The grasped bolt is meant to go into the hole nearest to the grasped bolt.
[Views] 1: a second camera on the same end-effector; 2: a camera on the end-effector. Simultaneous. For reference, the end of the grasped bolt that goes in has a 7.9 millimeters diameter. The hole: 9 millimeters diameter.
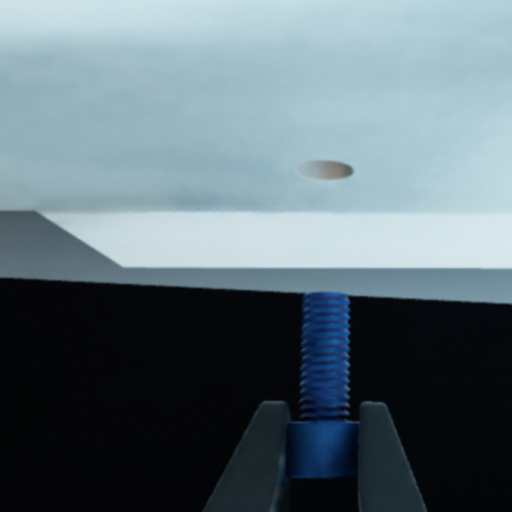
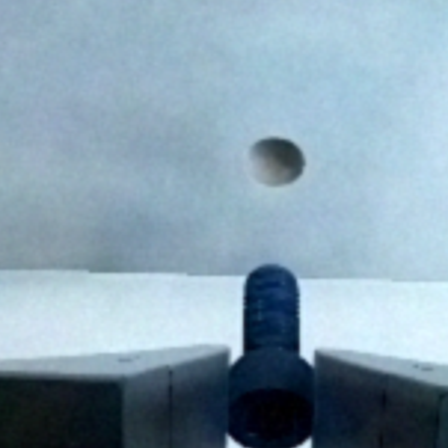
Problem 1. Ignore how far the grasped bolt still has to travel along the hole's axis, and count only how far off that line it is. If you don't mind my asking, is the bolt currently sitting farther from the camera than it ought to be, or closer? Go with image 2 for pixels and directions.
farther
